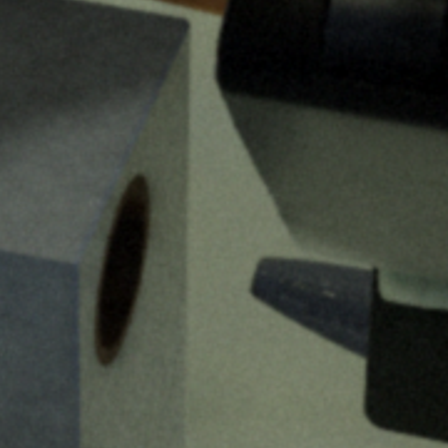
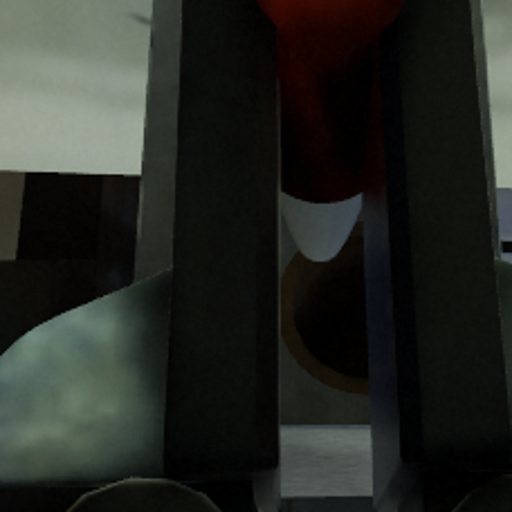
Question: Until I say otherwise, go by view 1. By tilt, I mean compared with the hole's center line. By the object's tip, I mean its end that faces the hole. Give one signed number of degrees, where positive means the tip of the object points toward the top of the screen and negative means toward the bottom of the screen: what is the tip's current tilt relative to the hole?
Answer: 7

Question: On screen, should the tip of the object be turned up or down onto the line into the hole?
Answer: down

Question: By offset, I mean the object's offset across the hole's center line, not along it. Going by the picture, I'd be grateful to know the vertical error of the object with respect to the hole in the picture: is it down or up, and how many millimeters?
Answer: Up, 2.2 mm

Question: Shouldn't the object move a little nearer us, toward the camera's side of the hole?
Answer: Yes

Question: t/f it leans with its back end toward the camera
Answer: false

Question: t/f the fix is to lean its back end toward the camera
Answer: true
